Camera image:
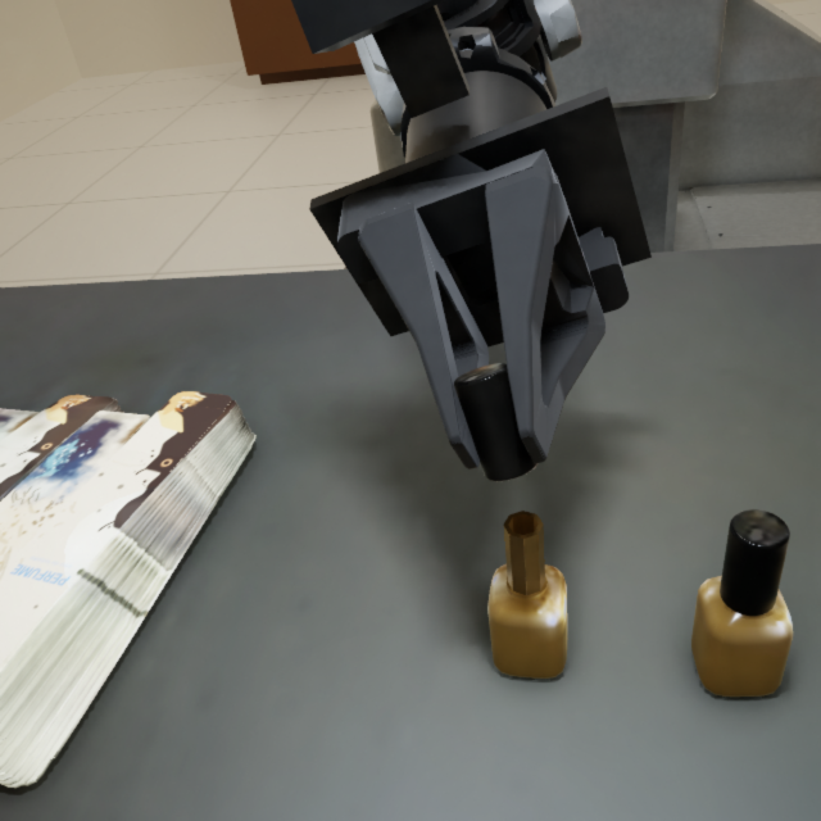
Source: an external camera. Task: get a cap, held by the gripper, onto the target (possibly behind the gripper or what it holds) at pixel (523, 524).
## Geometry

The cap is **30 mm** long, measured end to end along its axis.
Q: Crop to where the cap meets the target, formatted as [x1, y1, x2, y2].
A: [350, 280, 670, 600]
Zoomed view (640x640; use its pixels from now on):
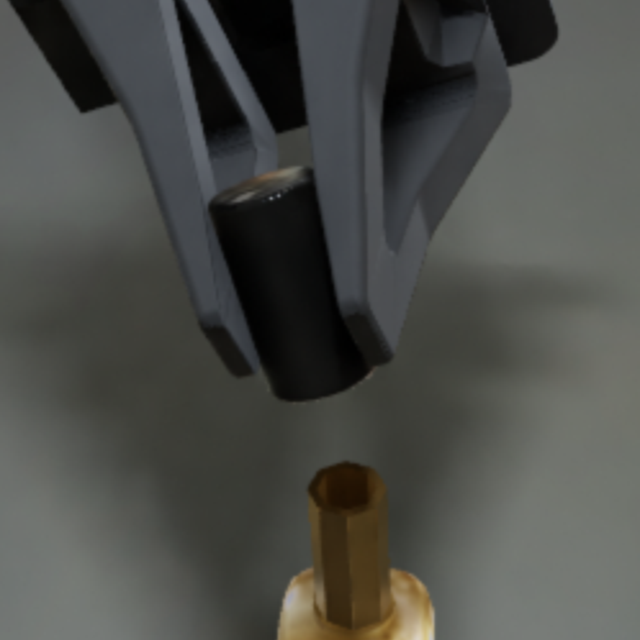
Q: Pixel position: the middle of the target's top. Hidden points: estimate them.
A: [347, 488]
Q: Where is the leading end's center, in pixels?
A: [325, 379]
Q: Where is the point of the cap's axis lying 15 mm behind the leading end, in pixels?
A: [292, 282]
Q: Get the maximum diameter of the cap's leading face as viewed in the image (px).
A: 113
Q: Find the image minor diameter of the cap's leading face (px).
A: 38
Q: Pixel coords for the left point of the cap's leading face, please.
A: [271, 395]
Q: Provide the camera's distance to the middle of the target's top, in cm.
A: 24.1 cm
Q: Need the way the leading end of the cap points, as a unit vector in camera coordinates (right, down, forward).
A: [0.33, 0.92, 0.23]
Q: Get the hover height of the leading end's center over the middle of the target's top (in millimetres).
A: 25
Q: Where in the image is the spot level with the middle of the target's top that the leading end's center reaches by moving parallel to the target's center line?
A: [333, 507]
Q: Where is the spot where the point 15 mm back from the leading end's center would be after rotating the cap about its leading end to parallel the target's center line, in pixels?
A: [319, 295]
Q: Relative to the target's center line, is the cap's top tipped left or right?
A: Left
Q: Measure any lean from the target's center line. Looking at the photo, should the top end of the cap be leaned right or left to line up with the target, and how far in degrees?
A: Right, 14°
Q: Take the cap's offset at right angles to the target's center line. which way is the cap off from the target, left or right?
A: left
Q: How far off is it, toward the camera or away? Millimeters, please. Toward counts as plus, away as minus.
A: +4 mm
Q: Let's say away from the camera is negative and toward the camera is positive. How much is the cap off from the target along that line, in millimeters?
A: +4 mm
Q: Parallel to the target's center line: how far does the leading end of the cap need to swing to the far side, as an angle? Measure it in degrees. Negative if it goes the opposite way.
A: 20
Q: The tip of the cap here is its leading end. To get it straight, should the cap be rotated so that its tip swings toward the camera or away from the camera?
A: Away from the camera
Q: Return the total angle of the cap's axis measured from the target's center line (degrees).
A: 24
